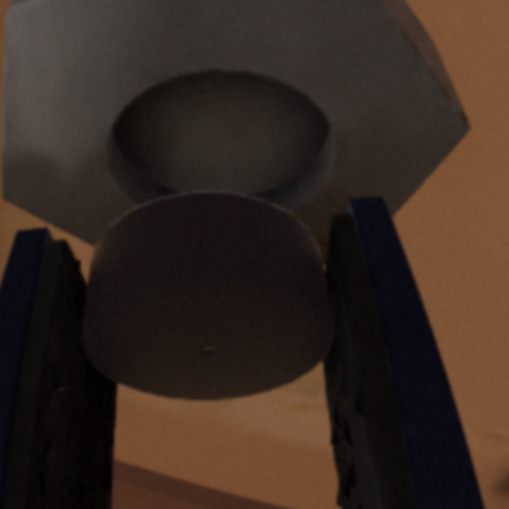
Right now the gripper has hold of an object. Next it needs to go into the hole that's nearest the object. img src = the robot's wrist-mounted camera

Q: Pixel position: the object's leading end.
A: (206, 271)
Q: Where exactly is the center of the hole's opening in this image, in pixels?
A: (221, 160)
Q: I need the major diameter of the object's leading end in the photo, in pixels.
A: 231 px
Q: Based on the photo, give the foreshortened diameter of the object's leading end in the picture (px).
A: 142 px
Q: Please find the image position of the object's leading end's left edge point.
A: (92, 274)
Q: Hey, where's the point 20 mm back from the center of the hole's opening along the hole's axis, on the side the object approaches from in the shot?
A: (222, 283)
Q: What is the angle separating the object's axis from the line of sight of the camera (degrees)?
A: 52.9°
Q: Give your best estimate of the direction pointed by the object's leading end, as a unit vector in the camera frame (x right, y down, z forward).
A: [-0.03, -0.82, 0.57]
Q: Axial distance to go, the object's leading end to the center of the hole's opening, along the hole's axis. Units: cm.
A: 1.85 cm
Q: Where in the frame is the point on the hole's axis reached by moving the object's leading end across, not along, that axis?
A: (222, 272)
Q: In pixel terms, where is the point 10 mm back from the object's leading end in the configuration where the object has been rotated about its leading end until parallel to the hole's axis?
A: (205, 347)
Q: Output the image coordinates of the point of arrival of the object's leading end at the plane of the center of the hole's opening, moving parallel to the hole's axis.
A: (207, 159)
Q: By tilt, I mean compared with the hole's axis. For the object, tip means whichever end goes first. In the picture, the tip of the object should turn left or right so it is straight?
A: right
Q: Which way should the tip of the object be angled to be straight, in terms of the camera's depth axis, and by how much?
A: Toward the camera, 5.1°
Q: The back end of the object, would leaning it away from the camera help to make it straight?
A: Yes
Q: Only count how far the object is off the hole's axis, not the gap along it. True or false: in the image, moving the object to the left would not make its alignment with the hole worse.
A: False
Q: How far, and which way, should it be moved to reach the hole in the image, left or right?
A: 1.9 mm right
